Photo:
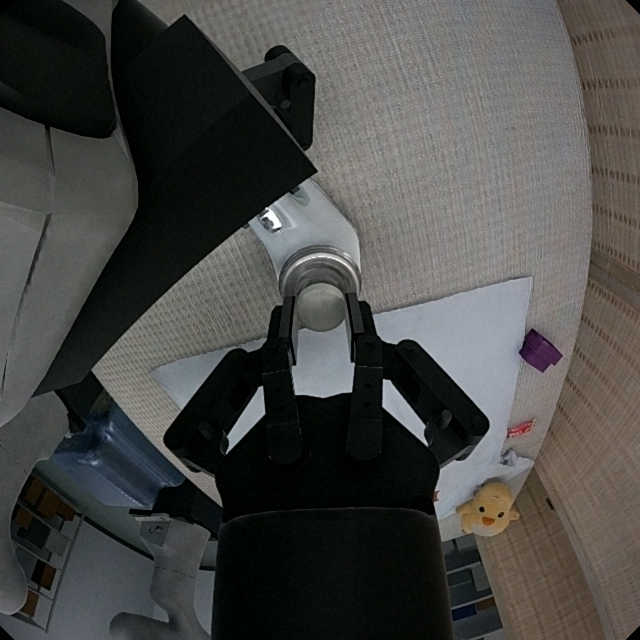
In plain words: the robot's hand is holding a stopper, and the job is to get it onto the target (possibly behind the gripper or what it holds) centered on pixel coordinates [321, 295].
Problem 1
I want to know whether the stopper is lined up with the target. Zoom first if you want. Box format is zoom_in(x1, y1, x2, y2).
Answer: zoom_in(270, 250, 370, 350)
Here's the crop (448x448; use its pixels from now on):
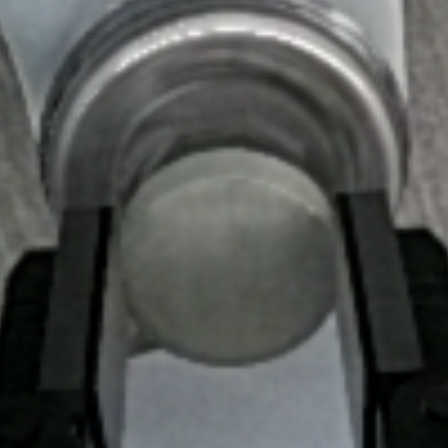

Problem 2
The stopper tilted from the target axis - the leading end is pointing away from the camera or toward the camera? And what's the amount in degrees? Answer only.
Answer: toward, 4 degrees

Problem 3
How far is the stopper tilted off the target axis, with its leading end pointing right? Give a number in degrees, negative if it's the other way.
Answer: 2

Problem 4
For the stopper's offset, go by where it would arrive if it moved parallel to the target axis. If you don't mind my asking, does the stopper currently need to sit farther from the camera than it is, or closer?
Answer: closer

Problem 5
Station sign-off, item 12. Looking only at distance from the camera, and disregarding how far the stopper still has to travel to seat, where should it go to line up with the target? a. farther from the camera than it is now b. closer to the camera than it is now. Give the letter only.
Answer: b

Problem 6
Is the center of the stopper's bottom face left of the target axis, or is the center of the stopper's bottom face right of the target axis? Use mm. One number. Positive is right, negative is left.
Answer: -0.4
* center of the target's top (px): (228, 203)
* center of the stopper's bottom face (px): (228, 246)
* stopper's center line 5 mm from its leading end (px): (229, 265)
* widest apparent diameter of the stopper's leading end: 219 px
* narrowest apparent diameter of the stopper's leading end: 185 px
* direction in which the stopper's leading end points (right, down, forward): [-0.01, -0.57, 0.82]
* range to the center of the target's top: 19.1 cm
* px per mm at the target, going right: 7.2
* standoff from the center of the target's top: 5.5 mm
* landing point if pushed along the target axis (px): (227, 228)
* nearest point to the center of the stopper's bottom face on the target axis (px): (229, 220)
